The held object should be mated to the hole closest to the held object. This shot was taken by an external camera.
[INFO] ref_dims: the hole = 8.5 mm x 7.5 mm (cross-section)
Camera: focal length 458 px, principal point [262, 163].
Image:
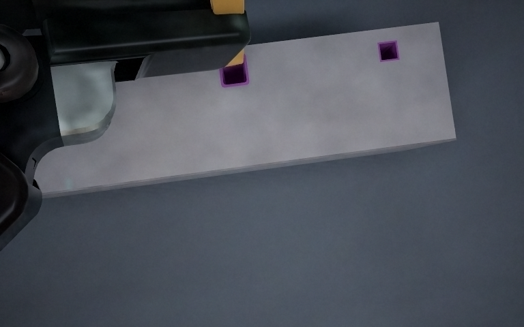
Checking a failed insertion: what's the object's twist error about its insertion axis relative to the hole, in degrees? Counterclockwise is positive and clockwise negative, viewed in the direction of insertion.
5°
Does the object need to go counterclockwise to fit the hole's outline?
No
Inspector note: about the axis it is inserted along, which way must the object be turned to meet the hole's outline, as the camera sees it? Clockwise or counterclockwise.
clockwise
